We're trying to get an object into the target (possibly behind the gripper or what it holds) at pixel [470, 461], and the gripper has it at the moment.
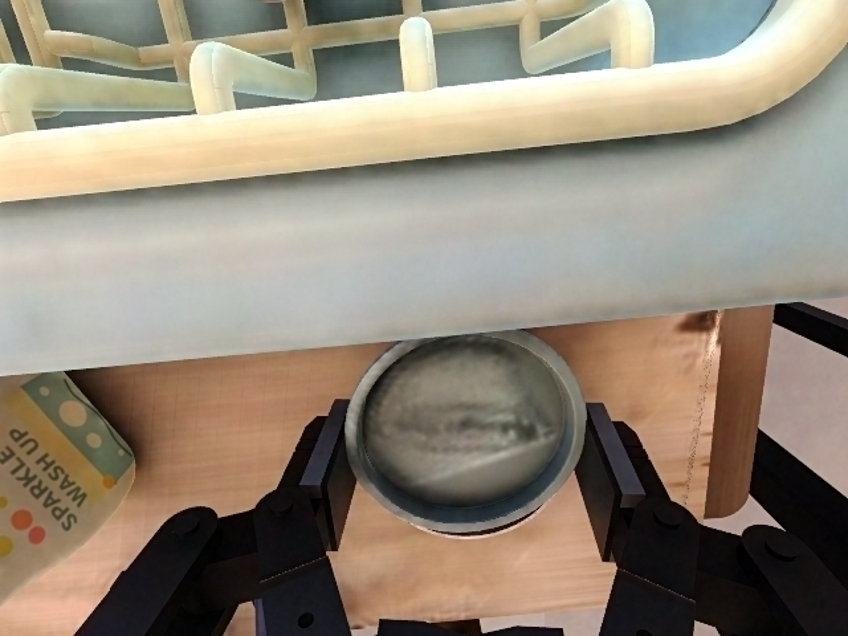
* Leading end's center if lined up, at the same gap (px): (473, 477)
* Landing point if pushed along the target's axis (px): (460, 406)
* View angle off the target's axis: 37°
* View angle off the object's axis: 33°
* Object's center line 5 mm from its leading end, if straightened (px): (464, 429)
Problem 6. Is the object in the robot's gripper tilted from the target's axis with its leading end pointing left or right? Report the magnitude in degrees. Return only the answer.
Left, 1°
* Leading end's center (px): (463, 420)
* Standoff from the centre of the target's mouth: 7.8 mm
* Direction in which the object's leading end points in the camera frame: [-0.04, -0.34, 0.94]
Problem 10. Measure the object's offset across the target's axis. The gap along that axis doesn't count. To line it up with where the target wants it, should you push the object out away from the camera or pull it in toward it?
Push out
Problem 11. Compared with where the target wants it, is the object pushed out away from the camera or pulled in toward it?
Pulled in
